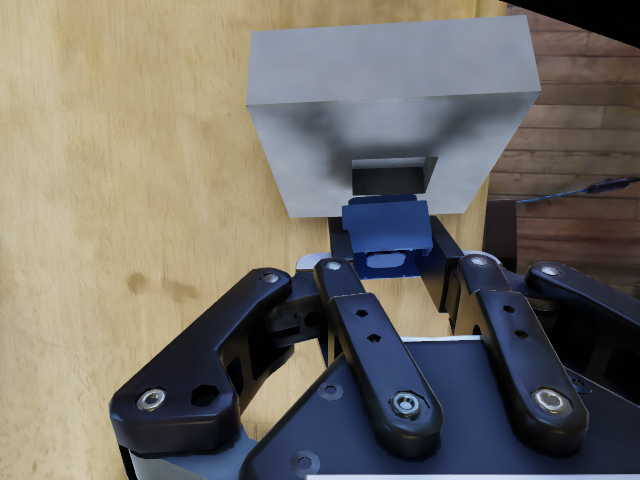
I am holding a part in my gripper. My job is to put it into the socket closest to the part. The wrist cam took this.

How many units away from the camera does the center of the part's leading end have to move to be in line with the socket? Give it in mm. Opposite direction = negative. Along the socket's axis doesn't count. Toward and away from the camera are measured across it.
0.0
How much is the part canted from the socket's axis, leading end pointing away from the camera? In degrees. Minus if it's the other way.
5.6
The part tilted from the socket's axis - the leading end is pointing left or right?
left
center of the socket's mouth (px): (391, 178)
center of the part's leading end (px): (381, 211)
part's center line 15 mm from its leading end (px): (384, 244)
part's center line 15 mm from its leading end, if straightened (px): (382, 246)
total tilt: 6.1 degrees
